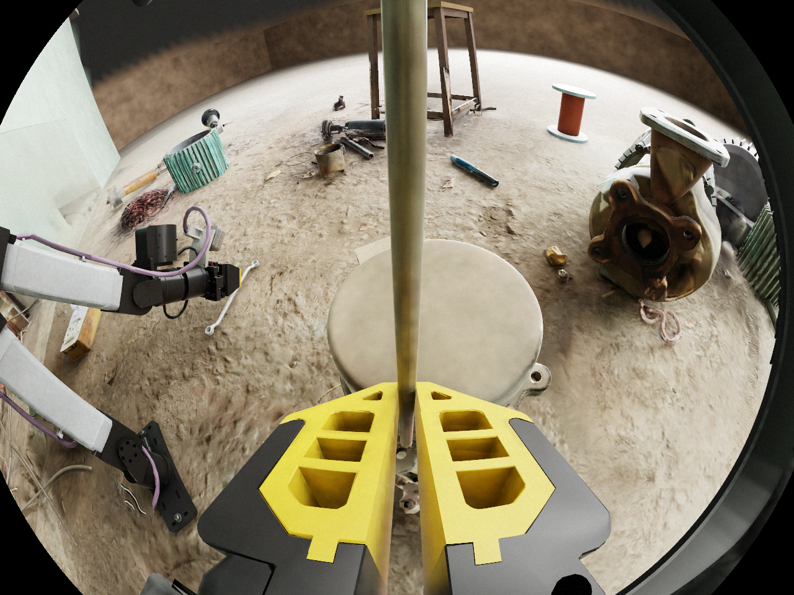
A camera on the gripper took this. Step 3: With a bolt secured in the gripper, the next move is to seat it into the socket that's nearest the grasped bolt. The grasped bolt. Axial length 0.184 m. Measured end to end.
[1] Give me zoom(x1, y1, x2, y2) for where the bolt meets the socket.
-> zoom(370, 390, 470, 490)
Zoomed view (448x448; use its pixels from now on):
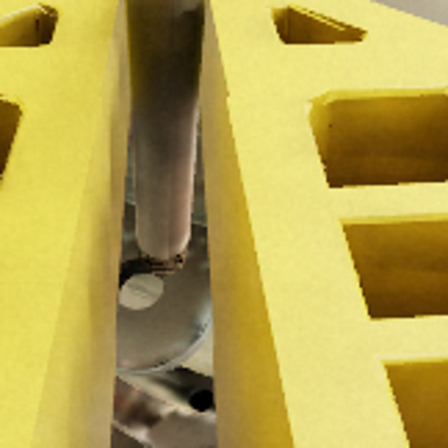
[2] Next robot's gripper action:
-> Tilt the bolt's rear end 4.4 degrees to the left and 4.7 degrees toward the bottom of the picture, pivoting on its lower end. Shift the bolt 3.4 mm to the left and 2.1 mm toward the bottom of the picture. Then guide it straight in.
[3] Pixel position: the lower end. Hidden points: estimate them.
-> (162,254)
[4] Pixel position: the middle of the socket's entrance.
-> (137,283)
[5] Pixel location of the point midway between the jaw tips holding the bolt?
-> (164,21)
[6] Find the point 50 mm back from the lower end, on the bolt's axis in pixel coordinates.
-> (164,77)
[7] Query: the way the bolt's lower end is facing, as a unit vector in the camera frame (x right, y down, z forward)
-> [0.02, 0.70, 0.72]
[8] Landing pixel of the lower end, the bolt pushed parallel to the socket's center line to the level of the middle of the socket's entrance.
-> (166,265)
